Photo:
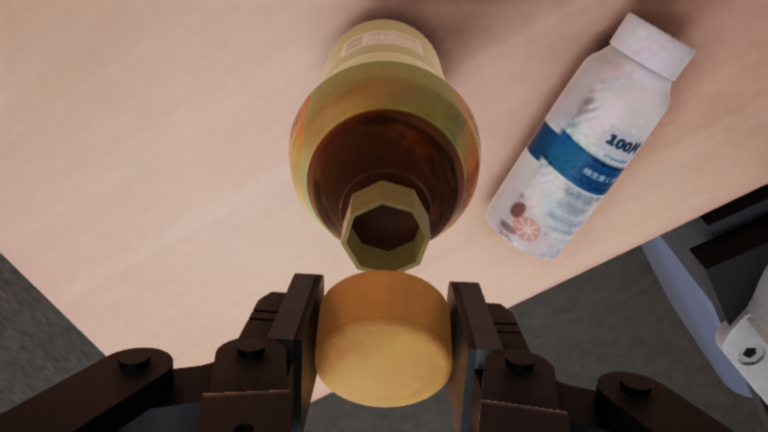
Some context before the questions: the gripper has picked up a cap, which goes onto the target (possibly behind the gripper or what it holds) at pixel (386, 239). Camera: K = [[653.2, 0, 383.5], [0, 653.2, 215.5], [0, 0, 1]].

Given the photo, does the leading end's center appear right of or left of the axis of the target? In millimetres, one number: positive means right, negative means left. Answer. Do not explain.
-0.3
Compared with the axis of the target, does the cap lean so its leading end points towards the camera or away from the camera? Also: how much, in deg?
Towards, 13°
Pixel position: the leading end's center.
[384, 313]
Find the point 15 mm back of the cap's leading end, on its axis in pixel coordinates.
[382, 365]
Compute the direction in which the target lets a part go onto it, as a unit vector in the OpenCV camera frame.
[0.00, -0.46, 0.89]
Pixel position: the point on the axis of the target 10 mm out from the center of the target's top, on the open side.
[386, 258]
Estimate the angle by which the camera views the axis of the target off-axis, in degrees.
29°
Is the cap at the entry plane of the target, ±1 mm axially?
No
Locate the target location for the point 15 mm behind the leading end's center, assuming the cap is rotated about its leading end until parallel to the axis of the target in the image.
[384, 354]
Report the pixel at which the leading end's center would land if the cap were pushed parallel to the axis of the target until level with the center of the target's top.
[384, 240]
